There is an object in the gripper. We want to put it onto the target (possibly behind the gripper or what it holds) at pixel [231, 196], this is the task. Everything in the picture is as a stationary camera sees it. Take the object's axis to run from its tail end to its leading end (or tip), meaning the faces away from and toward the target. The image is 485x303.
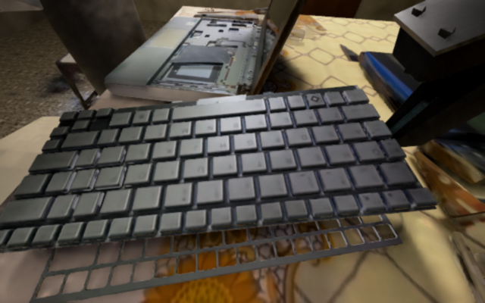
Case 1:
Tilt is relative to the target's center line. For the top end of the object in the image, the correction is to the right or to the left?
right
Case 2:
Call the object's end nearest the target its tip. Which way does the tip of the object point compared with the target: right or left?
Right
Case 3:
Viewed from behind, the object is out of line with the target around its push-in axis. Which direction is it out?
Clockwise
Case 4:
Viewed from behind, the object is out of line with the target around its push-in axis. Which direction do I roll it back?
Counterclockwise
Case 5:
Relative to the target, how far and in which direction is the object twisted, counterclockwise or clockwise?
It's twisted 3° clockwise.
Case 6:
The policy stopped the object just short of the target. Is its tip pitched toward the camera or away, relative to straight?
Its tip is pitched away from the camera.
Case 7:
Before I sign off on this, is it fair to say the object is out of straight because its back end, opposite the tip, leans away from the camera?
No
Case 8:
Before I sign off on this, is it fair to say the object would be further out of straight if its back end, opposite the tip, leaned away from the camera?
No
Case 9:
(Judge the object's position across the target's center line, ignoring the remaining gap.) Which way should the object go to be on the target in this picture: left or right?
right
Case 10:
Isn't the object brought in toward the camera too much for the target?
No
